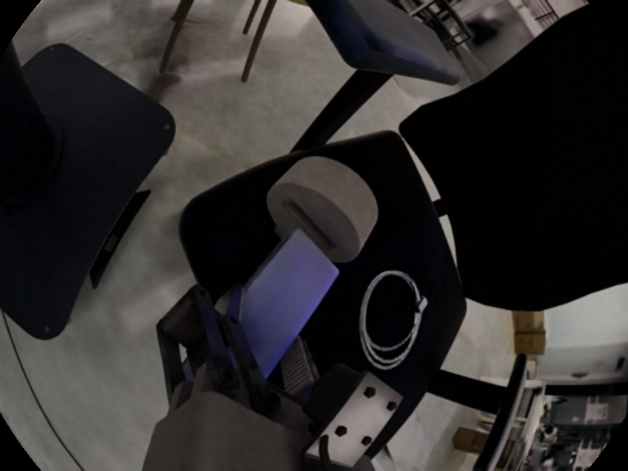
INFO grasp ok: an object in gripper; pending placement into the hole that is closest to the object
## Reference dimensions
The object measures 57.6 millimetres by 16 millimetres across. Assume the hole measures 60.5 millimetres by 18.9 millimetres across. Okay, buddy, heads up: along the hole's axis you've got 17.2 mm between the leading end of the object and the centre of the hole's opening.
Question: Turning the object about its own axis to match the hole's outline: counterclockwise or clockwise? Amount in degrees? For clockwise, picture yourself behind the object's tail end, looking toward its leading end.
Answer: 0 deg
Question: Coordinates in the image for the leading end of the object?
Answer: [316, 250]
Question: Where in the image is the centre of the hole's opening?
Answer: [310, 227]
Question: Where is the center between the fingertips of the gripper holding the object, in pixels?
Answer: [262, 320]
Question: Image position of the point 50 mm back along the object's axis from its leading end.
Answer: [282, 295]
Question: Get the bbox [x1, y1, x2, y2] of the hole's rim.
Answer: [282, 200, 337, 250]
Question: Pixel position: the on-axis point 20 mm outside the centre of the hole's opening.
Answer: [298, 242]
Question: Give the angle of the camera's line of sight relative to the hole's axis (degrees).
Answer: 60 deg
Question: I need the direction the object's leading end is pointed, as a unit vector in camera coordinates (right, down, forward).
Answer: [0.54, -0.69, 0.48]
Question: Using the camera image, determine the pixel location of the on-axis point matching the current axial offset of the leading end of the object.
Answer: [299, 240]
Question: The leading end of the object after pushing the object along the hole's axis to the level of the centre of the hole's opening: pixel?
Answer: [326, 236]
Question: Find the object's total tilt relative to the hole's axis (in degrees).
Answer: 2 deg
